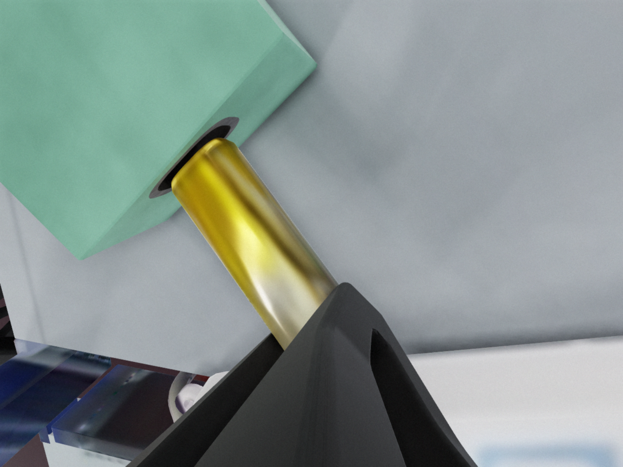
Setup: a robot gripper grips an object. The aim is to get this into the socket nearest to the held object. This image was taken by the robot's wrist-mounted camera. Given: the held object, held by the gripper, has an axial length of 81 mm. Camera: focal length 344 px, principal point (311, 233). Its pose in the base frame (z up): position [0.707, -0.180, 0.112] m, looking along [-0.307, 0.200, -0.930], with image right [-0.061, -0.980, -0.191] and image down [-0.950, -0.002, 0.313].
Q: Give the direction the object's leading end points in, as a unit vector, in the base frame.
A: [0.77, 0.60, -0.23]
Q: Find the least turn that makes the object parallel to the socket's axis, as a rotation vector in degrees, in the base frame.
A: [8, -10, 0]
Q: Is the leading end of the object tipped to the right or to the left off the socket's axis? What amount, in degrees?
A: right, 6°
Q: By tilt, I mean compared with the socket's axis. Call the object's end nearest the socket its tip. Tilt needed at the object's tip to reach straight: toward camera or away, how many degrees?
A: Toward, 12°
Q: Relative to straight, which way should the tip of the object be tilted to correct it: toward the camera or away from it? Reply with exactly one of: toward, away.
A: toward
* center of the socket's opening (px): (194, 158)
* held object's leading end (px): (198, 161)
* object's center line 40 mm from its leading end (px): (288, 285)
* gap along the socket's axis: 1 mm
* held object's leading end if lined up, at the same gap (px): (197, 162)
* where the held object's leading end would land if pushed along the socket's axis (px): (195, 158)
